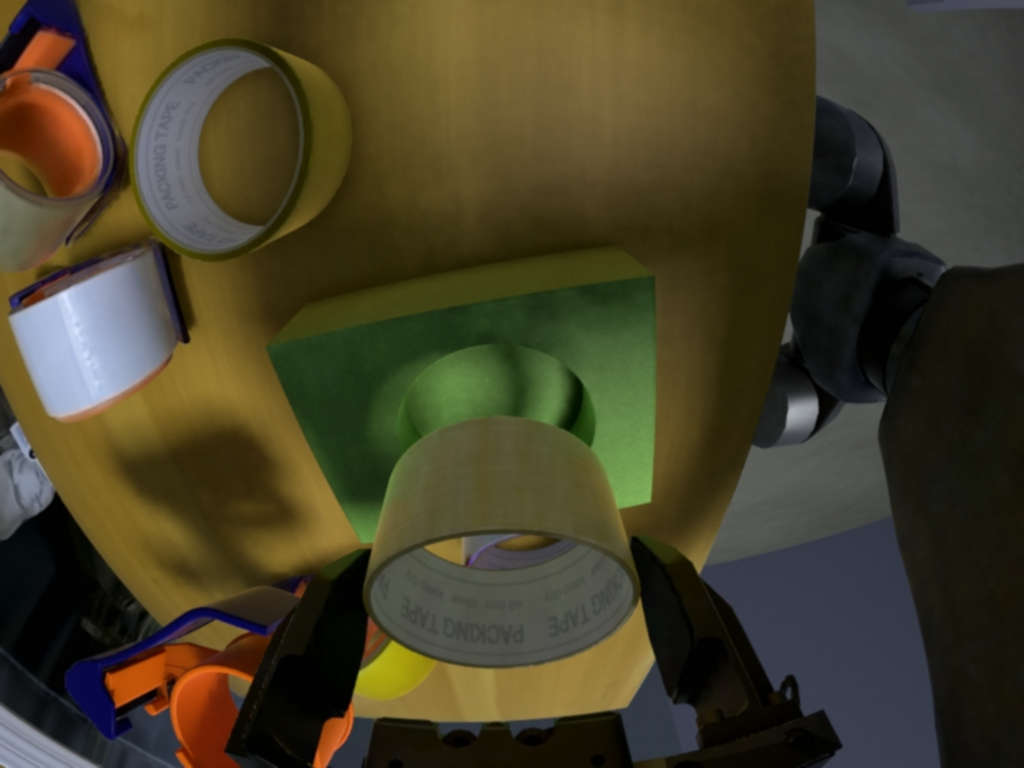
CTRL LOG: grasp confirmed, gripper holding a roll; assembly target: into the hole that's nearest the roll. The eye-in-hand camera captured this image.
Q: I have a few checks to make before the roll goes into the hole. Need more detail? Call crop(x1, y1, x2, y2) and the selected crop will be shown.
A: crop(190, 160, 690, 660)
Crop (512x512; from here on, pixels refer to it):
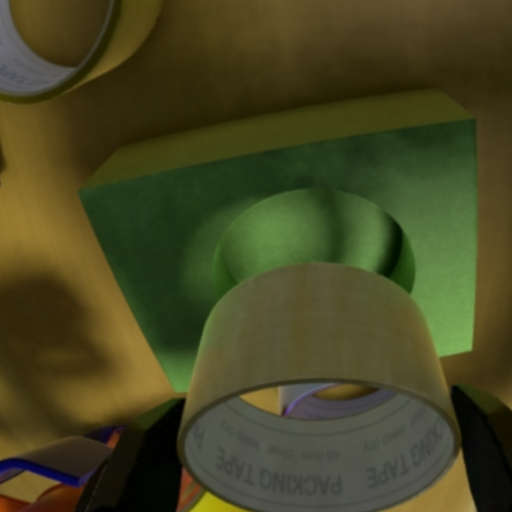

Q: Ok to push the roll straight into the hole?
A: No. Move the roll 7 mm toward the viewer. Then push it straight in.

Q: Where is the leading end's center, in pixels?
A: (316, 356)

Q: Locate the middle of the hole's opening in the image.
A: (314, 282)

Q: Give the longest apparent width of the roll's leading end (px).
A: 228

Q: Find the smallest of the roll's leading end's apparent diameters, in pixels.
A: 160

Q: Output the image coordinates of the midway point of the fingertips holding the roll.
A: (316, 397)

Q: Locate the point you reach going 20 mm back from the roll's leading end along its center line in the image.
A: (317, 400)

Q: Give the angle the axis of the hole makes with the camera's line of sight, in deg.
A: 37

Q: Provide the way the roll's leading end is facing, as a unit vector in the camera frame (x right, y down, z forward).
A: [-0.04, -0.50, 0.87]

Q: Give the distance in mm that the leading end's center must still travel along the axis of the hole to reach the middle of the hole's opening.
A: 34 mm

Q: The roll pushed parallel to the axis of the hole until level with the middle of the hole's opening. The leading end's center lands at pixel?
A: (313, 296)

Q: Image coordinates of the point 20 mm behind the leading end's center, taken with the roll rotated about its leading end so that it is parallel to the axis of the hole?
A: (319, 400)
